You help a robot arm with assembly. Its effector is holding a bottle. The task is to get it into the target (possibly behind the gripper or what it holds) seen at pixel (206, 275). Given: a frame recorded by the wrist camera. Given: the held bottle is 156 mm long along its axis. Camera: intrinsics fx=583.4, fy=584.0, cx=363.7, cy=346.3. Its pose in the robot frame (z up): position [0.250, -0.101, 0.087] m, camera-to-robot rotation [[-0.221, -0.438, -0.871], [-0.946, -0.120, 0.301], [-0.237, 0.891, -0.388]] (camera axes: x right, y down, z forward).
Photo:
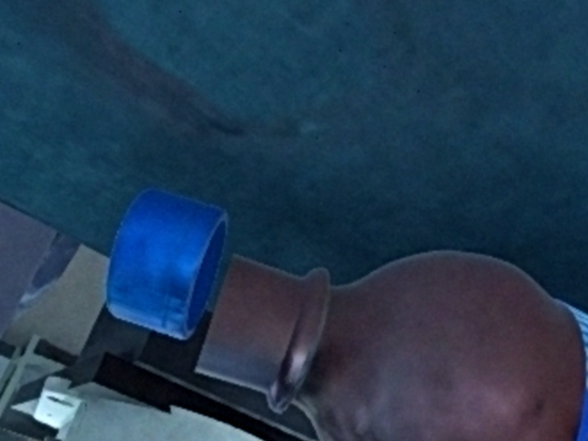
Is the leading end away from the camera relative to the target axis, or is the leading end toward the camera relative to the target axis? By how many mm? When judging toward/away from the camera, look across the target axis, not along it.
Hard to tell from this view: somewhere between 13.0 mm toward and 2.0 mm toward. I'd look again from closer, or from another side.
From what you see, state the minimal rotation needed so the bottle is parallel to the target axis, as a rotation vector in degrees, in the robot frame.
[-1, 1, 5]
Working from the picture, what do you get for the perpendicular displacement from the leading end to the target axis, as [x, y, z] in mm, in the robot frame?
[-6.1, 3.2, -10.5]
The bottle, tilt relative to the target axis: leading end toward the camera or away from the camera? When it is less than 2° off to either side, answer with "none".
toward
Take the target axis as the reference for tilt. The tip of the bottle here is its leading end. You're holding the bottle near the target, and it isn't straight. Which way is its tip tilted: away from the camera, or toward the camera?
toward
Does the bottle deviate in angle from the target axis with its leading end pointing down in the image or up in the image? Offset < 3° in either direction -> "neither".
neither
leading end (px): [212, 311]
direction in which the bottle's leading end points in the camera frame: [-0.92, -0.31, -0.23]
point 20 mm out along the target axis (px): [293, 304]
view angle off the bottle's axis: 88.3°
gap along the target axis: 4.8 mm
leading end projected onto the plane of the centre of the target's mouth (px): [189, 304]
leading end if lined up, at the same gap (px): [227, 282]
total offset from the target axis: 12.5 mm
